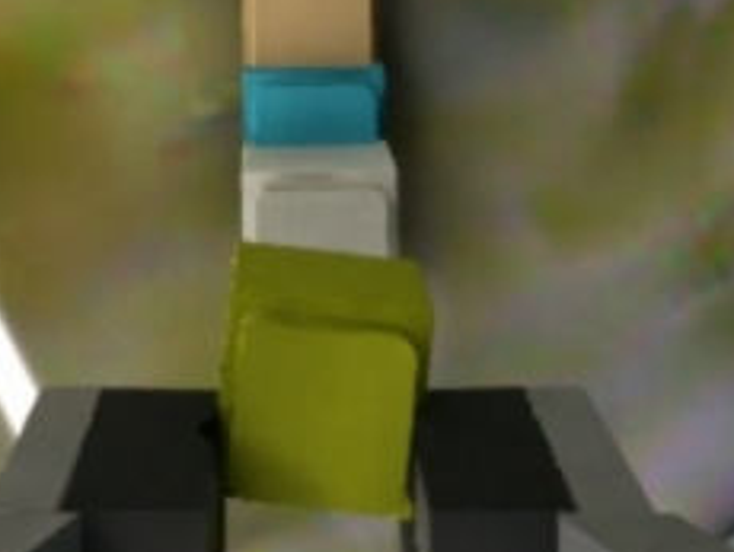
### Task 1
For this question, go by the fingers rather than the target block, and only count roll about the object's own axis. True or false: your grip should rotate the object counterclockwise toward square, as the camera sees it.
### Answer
True
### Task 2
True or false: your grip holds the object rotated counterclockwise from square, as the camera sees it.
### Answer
False
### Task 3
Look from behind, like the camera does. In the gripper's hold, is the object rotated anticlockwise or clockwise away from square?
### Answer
It's rotated clockwise by 7 degrees.
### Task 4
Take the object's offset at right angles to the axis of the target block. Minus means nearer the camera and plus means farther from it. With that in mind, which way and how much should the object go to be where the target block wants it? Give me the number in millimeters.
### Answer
+2 mm
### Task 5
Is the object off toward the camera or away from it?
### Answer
toward
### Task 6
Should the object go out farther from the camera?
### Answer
Yes
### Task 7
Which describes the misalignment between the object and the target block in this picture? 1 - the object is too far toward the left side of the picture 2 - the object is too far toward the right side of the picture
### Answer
1
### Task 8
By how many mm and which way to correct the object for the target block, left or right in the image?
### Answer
1 mm right
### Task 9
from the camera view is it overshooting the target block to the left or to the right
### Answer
to the left
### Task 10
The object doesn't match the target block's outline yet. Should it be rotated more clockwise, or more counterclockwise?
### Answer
It should be rotated more counterclockwise.
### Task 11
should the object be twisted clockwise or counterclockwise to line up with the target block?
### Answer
counterclockwise
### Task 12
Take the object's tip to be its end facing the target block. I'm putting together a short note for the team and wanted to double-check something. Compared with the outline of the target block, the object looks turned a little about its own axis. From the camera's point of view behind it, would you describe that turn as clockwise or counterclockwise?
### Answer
Clockwise
